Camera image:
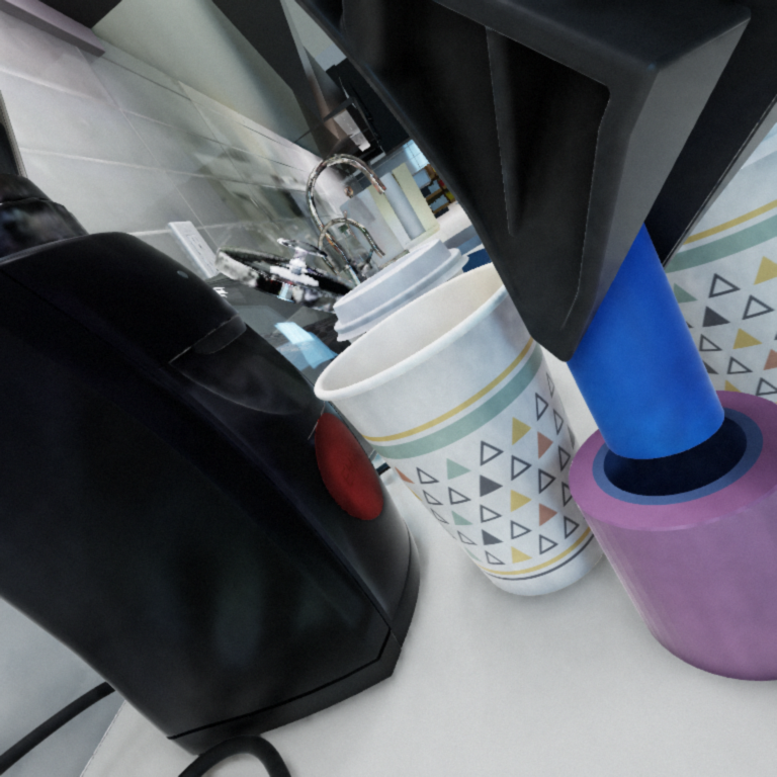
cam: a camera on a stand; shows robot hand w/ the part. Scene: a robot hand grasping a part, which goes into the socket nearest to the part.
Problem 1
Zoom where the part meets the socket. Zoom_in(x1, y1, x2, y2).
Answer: zoom_in(447, 220, 777, 550)
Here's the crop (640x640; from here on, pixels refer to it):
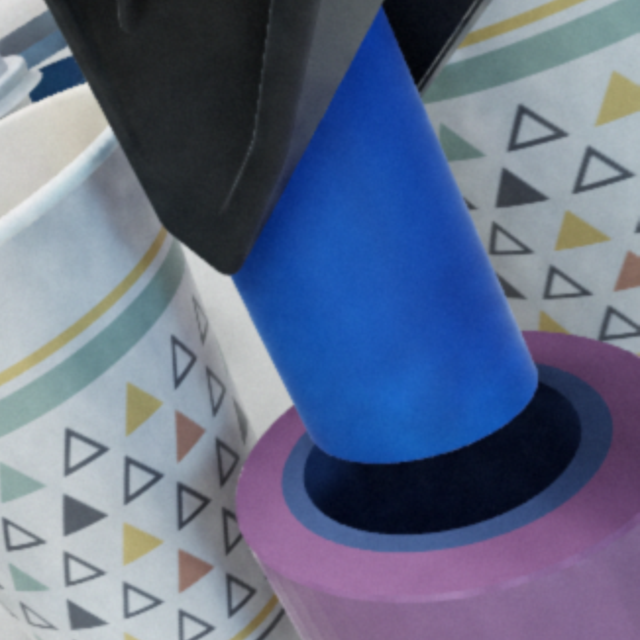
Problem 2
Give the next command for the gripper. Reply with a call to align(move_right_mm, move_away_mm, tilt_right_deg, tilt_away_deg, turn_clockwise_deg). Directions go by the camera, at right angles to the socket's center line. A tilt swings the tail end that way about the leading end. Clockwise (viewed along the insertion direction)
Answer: align(-0.9, -1.4, -1, -4, 0)
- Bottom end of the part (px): (416, 402)
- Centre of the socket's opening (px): (430, 448)
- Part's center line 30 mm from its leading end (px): (335, 221)
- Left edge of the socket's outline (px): (304, 487)
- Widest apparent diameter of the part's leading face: 236 px
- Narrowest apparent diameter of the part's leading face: 106 px
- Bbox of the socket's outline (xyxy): [303, 372, 580, 534]
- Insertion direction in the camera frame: [0.53, 0.80, 0.27]
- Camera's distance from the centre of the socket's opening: 15.7 cm
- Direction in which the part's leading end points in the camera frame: [0.50, 0.84, 0.22]
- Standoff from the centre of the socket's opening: 7.1 mm
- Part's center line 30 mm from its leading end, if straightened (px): (333, 228)
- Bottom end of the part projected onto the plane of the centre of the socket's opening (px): (435, 440)
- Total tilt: 4 degrees
